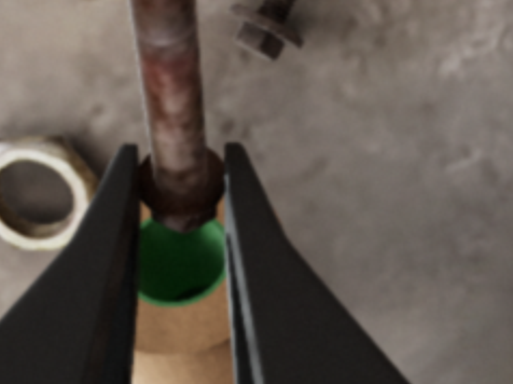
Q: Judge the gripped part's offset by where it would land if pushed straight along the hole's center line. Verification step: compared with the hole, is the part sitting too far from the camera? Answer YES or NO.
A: NO
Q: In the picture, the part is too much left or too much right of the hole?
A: Too much right
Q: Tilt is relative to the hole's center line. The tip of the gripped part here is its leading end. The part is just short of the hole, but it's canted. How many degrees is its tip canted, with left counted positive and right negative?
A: +7.2°
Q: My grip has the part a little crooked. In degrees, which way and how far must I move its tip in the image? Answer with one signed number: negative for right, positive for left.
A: -7.2°
